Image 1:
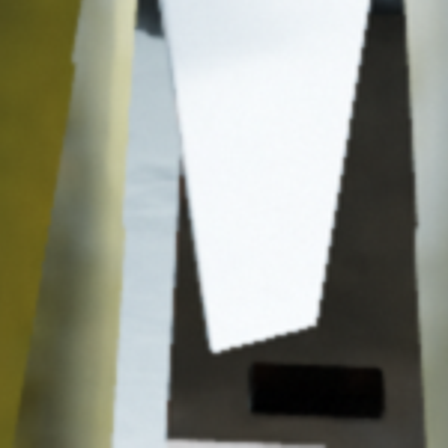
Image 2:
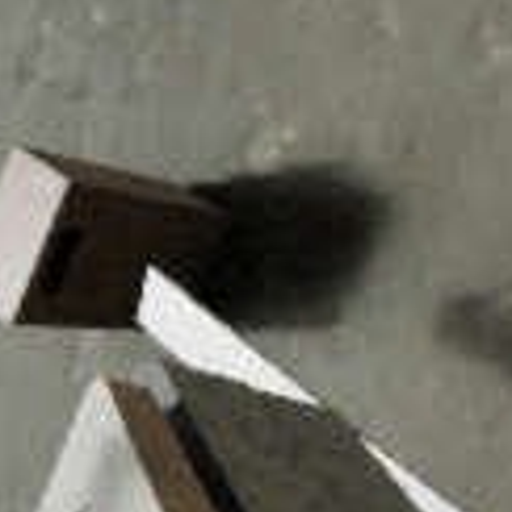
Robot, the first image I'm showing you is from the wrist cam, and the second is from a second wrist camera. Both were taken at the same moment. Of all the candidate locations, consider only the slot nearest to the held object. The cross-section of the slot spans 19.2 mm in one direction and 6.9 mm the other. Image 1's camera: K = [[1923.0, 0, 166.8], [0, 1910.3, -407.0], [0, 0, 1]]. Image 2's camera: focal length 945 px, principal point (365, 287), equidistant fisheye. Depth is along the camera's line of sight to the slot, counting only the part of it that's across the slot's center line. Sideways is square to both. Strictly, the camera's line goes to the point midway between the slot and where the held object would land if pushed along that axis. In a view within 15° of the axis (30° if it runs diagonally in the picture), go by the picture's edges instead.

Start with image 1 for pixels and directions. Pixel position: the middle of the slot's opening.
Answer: (315, 390)
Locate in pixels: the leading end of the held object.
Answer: (262, 331)
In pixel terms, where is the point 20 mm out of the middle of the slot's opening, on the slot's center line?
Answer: (315, 352)
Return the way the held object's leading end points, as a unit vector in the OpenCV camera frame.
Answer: [0.04, 0.49, 0.87]
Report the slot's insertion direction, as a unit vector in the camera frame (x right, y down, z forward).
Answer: [0.06, 0.59, 0.80]
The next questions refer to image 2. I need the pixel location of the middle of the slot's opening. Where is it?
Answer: (58, 264)
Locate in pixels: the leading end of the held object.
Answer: (146, 294)
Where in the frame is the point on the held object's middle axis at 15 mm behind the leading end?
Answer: (186, 328)
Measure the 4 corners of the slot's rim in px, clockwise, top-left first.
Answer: (63, 227), (83, 230), (54, 300), (34, 299)
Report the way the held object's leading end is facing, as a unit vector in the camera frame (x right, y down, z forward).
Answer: [-0.70, -0.48, 0.53]
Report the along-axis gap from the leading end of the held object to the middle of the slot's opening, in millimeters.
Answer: 27.9
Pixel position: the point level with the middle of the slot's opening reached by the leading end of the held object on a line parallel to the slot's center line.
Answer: (70, 239)
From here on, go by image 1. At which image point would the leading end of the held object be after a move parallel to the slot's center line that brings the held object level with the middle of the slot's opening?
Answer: (267, 386)
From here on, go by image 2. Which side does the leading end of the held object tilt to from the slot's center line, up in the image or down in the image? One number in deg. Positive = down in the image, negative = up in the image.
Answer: -3.9
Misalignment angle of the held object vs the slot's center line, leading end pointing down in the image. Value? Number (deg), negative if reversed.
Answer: -3.9
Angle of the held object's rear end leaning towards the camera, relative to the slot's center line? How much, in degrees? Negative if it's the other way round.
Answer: 5.7
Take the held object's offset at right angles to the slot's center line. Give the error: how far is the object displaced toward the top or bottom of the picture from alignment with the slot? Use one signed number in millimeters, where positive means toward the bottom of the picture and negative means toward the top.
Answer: -6.5 mm
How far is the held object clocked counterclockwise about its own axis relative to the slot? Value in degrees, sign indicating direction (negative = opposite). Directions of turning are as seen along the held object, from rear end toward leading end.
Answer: 16.7
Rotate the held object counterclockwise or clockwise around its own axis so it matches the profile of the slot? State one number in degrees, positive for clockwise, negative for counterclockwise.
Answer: 16.7
